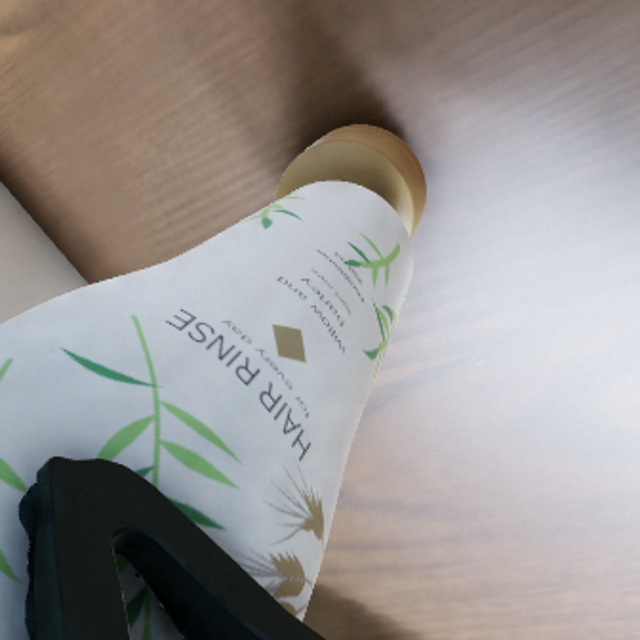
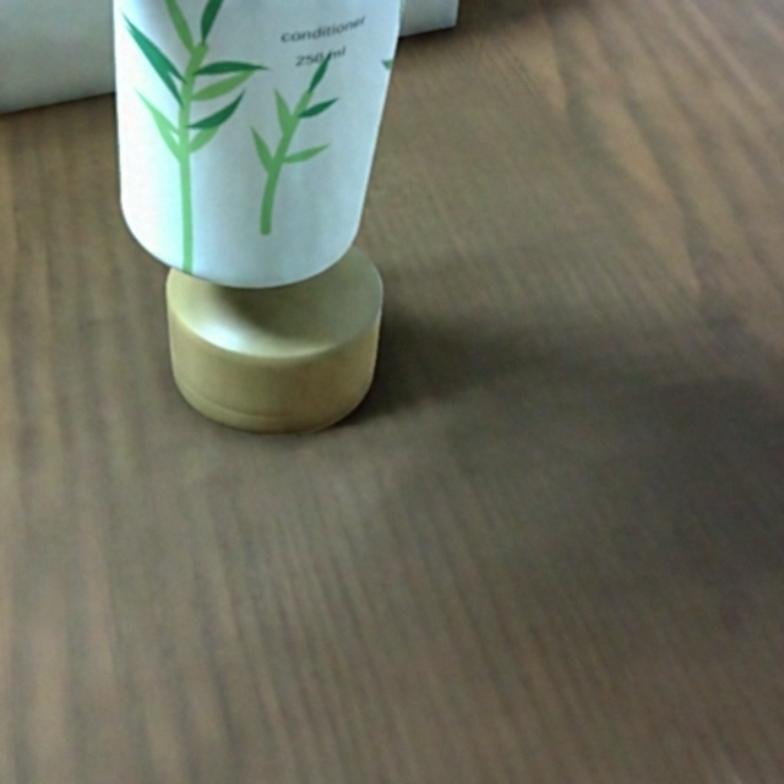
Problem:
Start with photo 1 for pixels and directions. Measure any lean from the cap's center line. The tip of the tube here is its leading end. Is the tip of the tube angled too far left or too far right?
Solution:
Too far left
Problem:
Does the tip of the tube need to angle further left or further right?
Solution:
Further right
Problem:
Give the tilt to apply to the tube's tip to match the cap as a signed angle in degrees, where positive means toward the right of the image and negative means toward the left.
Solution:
+2.7°
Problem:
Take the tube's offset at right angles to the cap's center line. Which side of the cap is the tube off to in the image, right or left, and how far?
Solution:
Right, 4.6 mm
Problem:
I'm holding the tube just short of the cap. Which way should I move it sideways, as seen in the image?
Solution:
Left.
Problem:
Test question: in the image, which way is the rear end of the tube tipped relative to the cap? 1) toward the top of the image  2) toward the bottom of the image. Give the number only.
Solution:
1
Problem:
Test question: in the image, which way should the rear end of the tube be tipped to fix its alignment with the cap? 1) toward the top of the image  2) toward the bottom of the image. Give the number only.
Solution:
2
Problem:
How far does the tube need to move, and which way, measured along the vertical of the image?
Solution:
6.1 mm toward the top
